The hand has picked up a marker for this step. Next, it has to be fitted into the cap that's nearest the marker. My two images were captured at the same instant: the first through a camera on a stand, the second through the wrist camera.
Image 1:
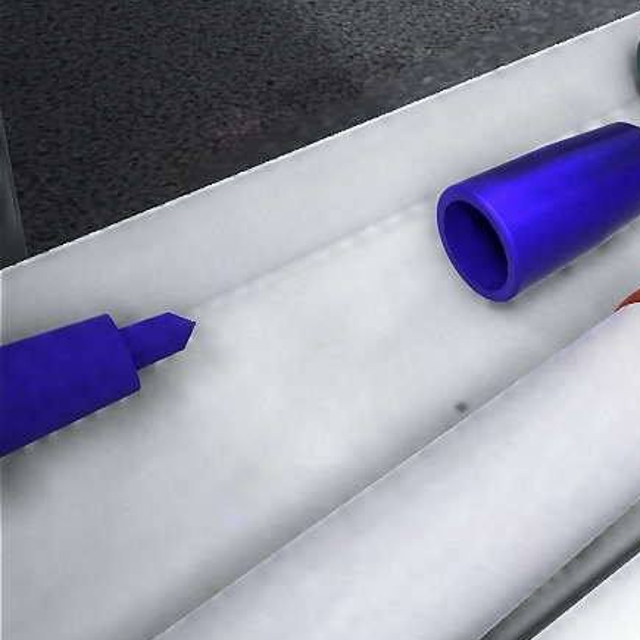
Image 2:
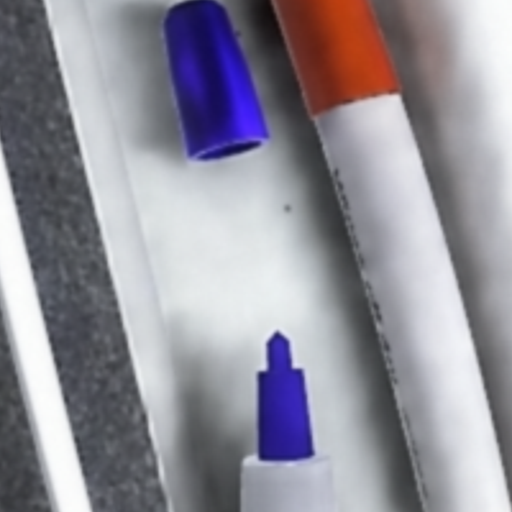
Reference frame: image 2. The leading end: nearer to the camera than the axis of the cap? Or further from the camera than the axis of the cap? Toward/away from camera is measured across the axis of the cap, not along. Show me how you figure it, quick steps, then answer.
Image 2: leading end at [277, 330], cap at [229, 150]
Image 1: leading end at [196, 322], cap at [475, 246]
Let g be the gap along the axis, d the offset away from image 2's camera, and s the offset to the right in image 2
s ≈ 0.6 mm
In image 2 it looks 31.6 mm out along the axis: 0.99 g + 0.16 d = 31.6
In image 1 it looks -5.9 mm across the axis (down is positive): 0.87 d + 0.5 s = -5.9
Solving: g = 33.1 mm, d = -7.1 mm
Answer: Nearer
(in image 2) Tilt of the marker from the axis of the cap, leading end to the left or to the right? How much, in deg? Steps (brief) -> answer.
Leading end at [277, 330]
20 mm back along its center line: [285, 445]
If it were straight, that would be at [302, 442]
The difference has a component of 17.1 px to the left
At about 5.73 px/mm, that's 17.1 / 5.73 = 3.0 mm
Its tail end leans asin(3.0 / 20) = 9° that way, so its leading end points to the right
Answer: 9° right
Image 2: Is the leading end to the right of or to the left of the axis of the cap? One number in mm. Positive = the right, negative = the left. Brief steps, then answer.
Leading end at [277, 330], cap at [229, 150]
Gap along the axis ≈ 33.3 mm
Pushed straight in, it lands at [231, 143]
Its miss has a component of 3.6 px to the right
Scale that way ≈ 5.67 px/mm
Offset = 3.6 / 5.67 = 0.6 mm
Answer: 0.6
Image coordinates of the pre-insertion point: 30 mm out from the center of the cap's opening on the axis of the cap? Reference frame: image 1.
[243, 365]
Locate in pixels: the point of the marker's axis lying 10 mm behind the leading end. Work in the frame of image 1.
[89, 364]
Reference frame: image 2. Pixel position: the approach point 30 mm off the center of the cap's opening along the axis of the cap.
[269, 311]
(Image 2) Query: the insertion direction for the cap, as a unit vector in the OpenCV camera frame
[-0.24, -0.96, -0.12]
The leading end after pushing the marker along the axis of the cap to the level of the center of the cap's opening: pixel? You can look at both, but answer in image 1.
[466, 193]
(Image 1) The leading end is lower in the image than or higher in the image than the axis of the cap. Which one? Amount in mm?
6.0 mm higher
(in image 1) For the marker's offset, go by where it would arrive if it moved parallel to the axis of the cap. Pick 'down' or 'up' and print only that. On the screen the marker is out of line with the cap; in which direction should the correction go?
down
